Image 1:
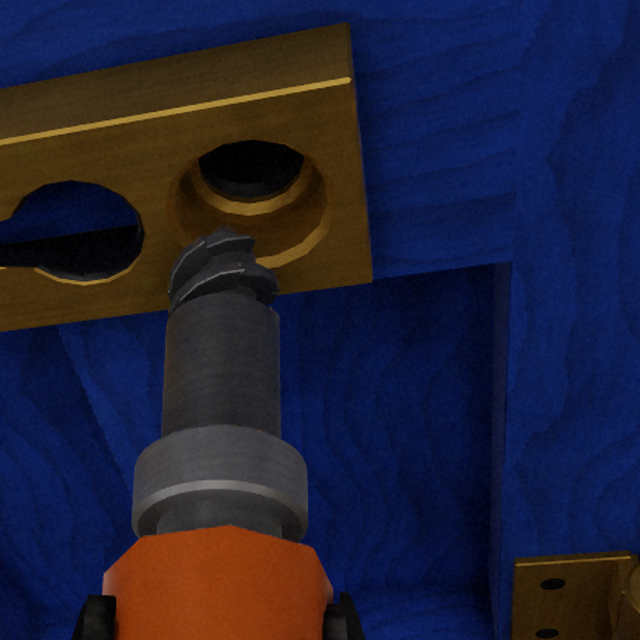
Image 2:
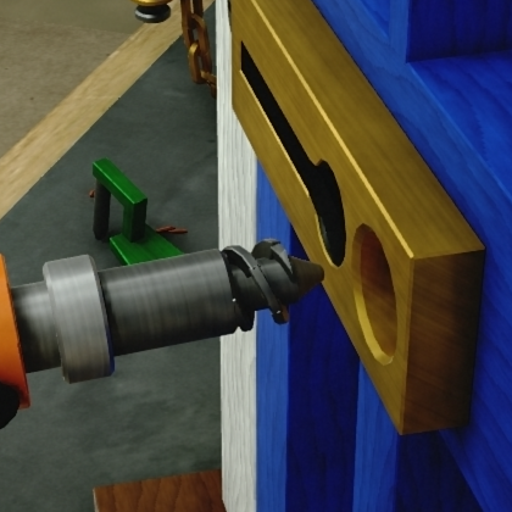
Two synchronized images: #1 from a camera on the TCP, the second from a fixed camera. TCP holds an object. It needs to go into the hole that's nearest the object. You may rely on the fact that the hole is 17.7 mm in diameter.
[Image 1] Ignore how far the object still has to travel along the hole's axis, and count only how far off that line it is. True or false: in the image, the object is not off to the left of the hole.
False
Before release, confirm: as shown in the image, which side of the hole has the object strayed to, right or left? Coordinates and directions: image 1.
Left
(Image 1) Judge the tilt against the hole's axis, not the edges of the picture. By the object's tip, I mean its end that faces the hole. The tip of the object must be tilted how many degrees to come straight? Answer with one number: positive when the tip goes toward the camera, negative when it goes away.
-4°
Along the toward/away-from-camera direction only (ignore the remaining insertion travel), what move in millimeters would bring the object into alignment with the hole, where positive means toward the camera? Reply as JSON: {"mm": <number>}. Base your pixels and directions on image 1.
{"mm": -2.7}
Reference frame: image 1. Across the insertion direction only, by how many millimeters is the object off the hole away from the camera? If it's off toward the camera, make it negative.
-2.7 mm
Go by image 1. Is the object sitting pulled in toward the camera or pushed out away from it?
Pulled in toward the camera, 2.7 mm.
